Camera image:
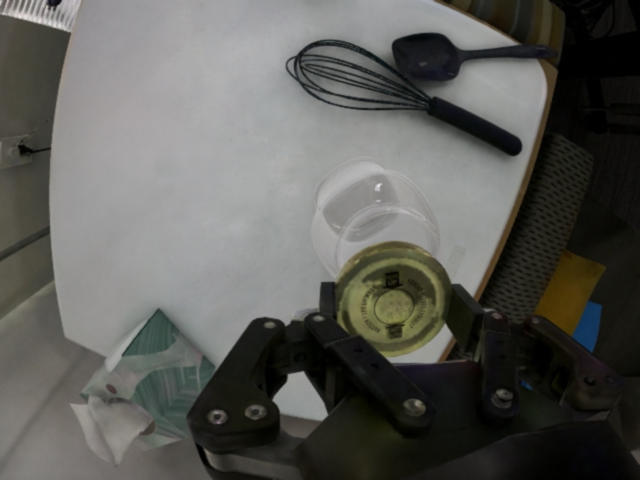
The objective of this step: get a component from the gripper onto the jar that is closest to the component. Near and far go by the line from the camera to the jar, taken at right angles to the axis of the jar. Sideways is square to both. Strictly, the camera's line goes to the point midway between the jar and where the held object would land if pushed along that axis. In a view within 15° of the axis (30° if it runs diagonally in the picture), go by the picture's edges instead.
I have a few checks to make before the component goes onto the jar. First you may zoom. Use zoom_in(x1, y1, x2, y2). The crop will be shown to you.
zoom_in(210, 180, 480, 450)
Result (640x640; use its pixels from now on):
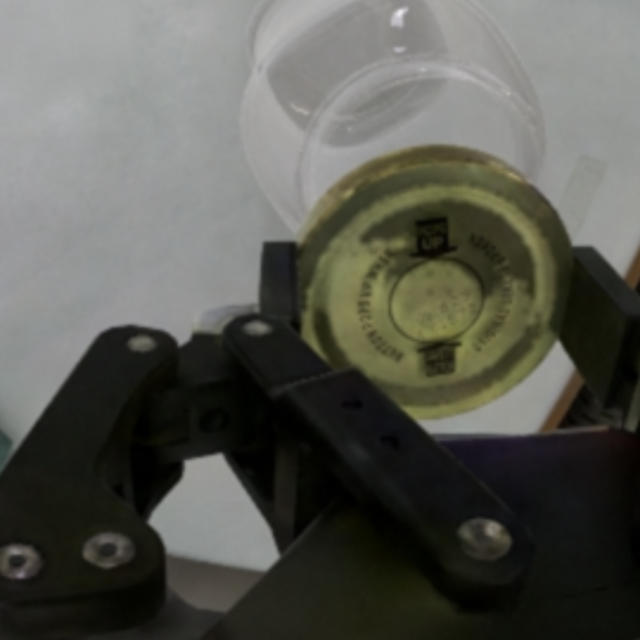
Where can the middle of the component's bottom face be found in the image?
(427, 280)
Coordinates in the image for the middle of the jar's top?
(432, 196)
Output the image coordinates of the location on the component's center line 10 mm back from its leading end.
(435, 301)
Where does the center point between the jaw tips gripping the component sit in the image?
(424, 271)
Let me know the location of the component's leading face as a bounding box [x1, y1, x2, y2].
[285, 143, 560, 396]
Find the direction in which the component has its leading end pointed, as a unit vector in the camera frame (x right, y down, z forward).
[0.03, -0.27, 0.96]
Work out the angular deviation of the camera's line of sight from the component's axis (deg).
29
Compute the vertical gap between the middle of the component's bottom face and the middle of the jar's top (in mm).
6
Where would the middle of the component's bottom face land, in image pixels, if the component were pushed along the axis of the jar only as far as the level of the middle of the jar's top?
(422, 267)
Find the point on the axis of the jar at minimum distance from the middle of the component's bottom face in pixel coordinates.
(438, 208)
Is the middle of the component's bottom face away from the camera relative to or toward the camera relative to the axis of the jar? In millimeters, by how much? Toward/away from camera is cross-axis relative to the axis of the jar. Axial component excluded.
16 mm away
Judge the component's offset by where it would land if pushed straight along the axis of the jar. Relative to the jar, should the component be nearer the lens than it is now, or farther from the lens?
Nearer
